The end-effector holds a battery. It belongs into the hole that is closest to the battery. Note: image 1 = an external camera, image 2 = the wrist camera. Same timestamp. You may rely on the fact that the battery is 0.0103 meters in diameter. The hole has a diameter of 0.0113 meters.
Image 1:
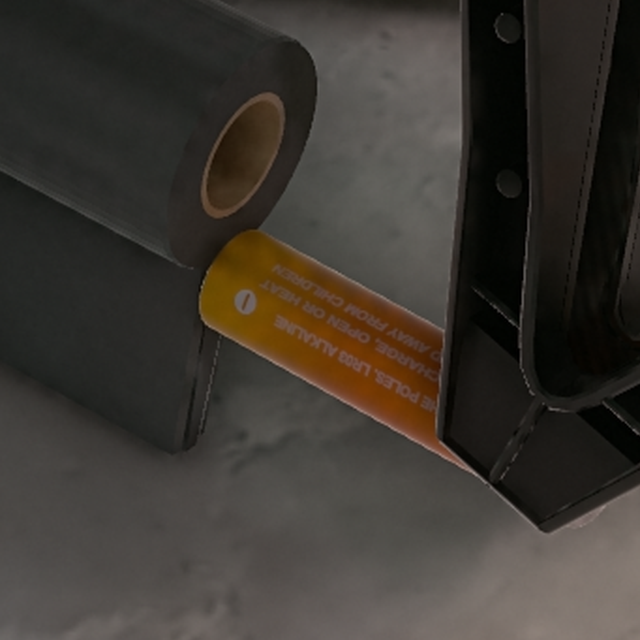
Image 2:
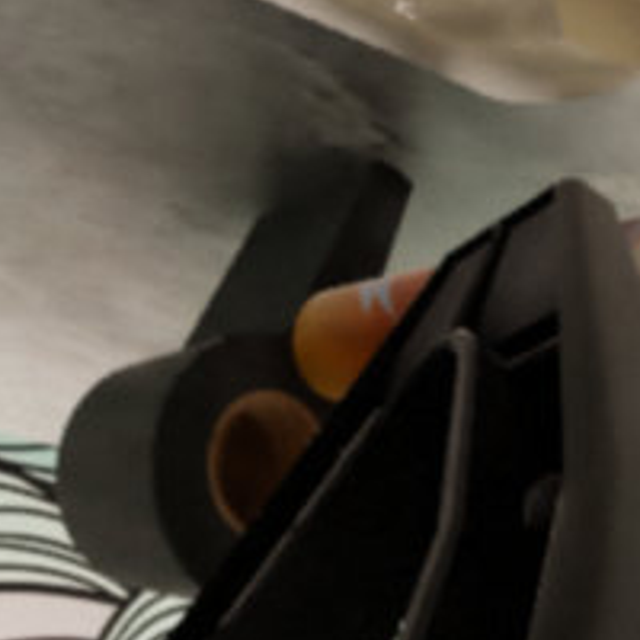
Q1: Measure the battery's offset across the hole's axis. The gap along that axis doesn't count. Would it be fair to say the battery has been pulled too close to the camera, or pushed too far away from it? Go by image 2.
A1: pushed
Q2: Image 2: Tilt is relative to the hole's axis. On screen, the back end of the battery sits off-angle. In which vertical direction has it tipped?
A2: Down
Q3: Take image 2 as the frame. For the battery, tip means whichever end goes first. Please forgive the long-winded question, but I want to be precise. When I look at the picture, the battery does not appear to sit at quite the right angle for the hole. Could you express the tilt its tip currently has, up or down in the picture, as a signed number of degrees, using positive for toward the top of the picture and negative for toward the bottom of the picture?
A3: +2°
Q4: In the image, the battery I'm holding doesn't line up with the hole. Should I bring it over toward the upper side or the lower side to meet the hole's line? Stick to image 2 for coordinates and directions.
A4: lower
